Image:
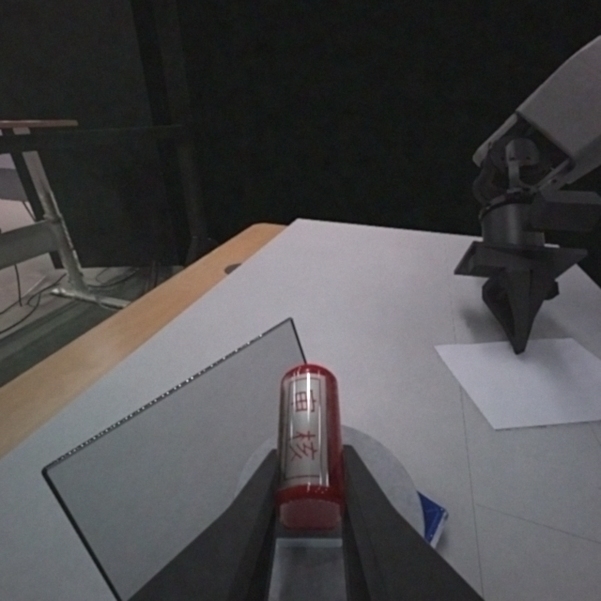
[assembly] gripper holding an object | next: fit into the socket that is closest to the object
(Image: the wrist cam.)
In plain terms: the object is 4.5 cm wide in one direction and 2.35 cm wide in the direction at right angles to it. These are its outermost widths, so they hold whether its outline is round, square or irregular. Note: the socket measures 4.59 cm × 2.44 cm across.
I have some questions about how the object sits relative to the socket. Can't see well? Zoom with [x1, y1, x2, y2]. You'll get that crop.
[110, 251, 460, 601]
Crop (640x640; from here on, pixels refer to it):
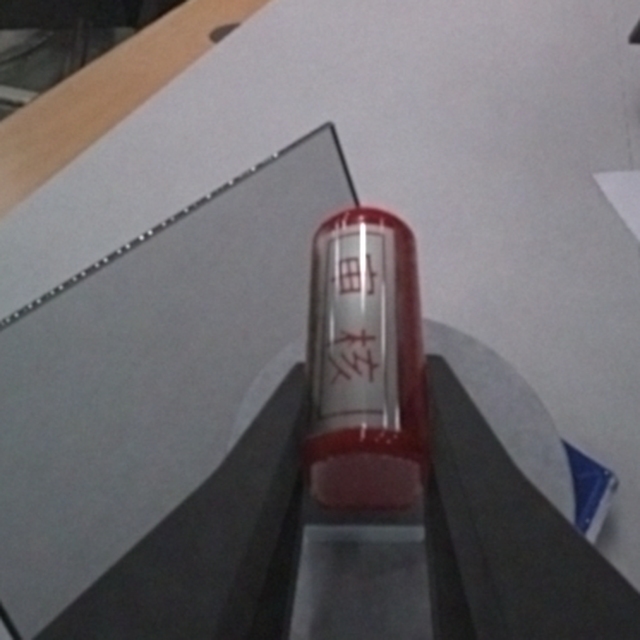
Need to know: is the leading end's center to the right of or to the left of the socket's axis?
left
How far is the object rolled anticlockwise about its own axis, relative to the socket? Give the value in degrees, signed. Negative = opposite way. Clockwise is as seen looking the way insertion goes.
-11
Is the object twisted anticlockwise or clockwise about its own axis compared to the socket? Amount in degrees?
clockwise, 11°
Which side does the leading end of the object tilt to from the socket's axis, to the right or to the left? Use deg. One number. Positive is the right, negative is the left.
-1
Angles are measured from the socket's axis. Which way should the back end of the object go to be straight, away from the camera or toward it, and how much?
Away from the camera, 17 degrees.
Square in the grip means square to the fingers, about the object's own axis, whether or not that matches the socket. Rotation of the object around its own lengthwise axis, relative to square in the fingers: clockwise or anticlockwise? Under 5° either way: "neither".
neither
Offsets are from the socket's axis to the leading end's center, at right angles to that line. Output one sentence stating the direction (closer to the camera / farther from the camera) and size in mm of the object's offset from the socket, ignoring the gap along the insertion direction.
The object is 1.9 mm closer to the camera.
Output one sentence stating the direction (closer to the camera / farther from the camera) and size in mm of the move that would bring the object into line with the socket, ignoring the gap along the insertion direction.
Move it 1.9 mm farther from the camera.
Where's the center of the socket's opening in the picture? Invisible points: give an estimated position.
(395, 451)
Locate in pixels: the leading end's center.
(363, 414)
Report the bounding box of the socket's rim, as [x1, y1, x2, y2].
[328, 358, 480, 576]
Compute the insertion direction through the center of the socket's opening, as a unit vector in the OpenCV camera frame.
[-0.01, 0.87, 0.50]
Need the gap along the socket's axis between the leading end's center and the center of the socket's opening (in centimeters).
1.59 cm
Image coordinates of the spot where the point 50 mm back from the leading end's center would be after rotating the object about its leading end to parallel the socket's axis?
(368, 245)
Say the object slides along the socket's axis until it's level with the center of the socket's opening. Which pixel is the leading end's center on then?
(361, 455)
